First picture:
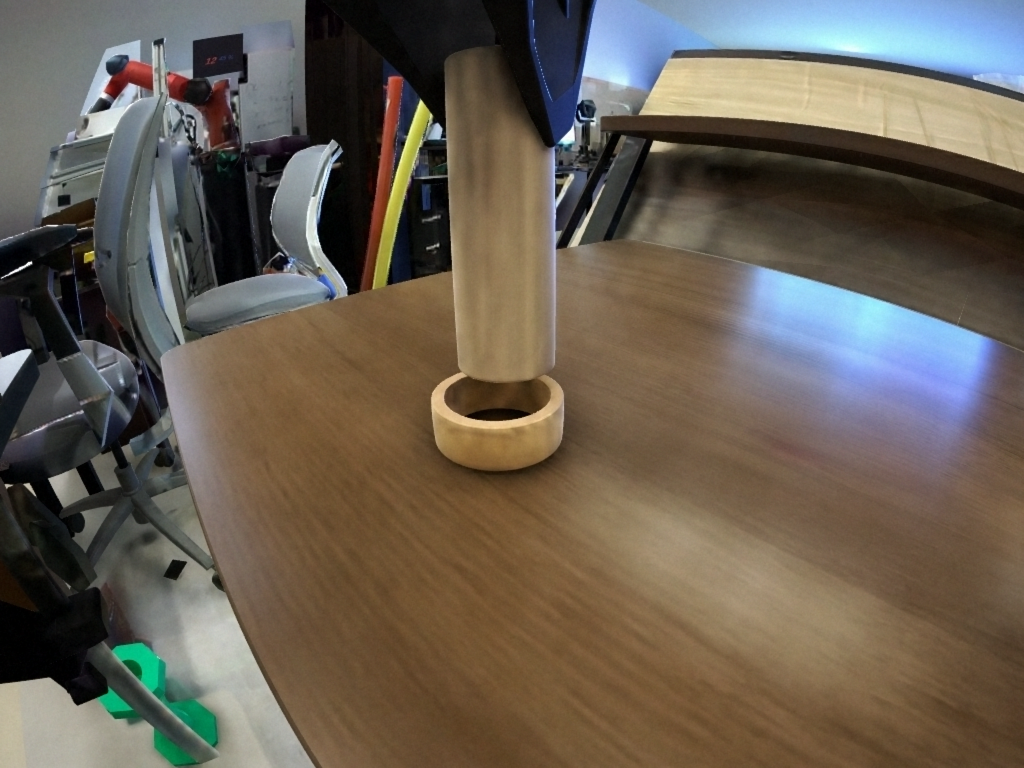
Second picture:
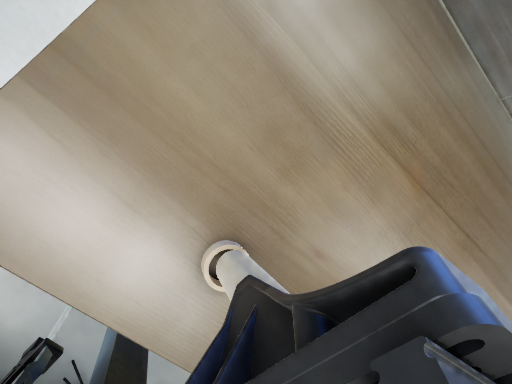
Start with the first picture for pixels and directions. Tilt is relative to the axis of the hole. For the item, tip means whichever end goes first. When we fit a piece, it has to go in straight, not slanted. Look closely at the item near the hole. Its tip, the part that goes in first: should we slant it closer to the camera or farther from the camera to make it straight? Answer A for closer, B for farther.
B
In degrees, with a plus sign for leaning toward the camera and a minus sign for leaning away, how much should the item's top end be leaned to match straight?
+3°
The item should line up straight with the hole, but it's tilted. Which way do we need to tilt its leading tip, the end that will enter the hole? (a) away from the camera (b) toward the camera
a
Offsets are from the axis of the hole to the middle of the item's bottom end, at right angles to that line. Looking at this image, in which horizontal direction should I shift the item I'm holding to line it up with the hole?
To the left.
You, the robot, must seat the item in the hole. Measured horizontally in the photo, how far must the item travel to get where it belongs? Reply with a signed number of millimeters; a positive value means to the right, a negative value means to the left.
-3 mm
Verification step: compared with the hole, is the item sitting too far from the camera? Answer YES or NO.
YES
